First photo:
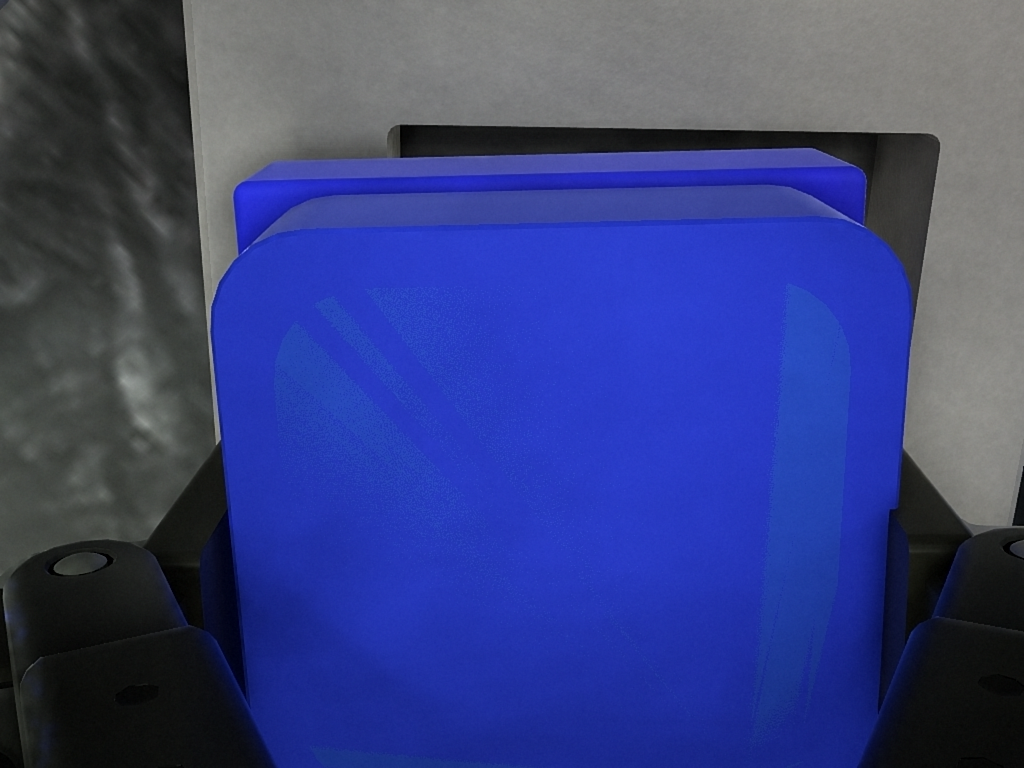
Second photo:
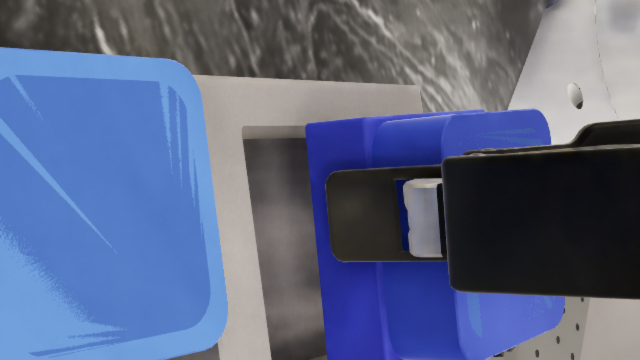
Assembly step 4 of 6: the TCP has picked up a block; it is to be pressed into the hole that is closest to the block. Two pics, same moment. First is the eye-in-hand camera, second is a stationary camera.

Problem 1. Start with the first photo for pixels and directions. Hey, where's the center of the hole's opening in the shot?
[649, 388]

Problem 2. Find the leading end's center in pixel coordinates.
[547, 418]

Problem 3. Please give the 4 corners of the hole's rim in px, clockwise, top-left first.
[386, 124], [942, 133], [870, 611], [395, 608]

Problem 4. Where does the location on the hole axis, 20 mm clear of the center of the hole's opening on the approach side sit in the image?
[672, 454]

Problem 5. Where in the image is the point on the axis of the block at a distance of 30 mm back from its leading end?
[559, 517]

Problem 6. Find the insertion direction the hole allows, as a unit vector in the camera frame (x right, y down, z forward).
[-0.02, -0.37, 0.93]

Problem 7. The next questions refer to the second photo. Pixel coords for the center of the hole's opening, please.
[335, 243]

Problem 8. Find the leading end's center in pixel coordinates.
[384, 232]

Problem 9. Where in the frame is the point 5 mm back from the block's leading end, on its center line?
[399, 231]

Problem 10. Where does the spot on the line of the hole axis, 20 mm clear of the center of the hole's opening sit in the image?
[396, 236]

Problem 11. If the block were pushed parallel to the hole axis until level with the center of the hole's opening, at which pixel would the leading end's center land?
[362, 235]

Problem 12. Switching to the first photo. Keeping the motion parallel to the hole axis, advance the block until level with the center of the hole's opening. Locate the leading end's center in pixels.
[544, 396]

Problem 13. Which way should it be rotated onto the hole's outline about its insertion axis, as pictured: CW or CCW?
CW

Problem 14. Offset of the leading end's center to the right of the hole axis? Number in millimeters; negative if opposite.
-13

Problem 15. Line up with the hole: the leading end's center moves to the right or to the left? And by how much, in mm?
right, 13 mm

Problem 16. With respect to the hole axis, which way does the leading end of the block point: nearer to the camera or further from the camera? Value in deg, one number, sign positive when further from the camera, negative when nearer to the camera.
4.6

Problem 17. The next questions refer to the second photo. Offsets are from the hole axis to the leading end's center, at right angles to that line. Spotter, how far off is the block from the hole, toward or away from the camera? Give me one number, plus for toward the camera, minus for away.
-13 mm

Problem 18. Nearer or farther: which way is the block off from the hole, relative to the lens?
Farther

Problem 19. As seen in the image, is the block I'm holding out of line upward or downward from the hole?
upward

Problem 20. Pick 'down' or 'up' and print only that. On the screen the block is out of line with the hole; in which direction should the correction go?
down
